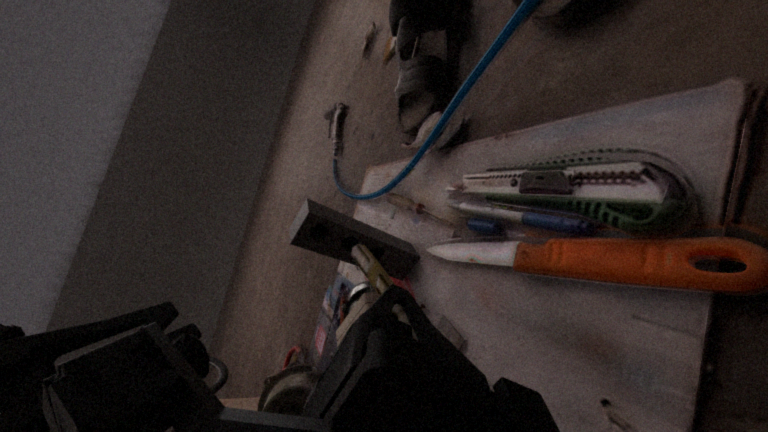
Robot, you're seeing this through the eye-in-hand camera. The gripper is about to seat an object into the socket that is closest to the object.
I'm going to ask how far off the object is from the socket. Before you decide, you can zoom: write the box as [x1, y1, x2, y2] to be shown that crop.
[300, 200, 400, 300]
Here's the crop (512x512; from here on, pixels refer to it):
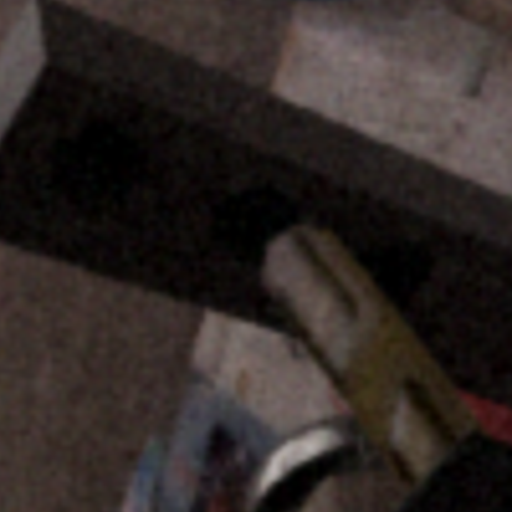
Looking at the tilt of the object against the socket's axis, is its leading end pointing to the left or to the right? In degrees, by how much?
12.0 degrees left
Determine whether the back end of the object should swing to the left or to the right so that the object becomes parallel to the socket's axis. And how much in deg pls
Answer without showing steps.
12.0 degrees left
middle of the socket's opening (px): (254, 224)
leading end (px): (286, 242)
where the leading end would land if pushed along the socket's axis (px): (268, 195)
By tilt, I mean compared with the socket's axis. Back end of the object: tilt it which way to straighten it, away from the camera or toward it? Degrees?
Toward the camera, 11.1°
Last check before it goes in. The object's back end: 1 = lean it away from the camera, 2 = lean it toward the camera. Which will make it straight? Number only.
2
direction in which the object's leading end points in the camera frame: [-0.53, -0.54, 0.65]
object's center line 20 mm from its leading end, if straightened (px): (315, 318)
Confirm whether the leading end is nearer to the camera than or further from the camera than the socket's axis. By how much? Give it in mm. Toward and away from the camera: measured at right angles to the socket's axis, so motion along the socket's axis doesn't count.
4.9 mm nearer
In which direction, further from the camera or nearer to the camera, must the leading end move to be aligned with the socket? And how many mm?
4.9 mm further
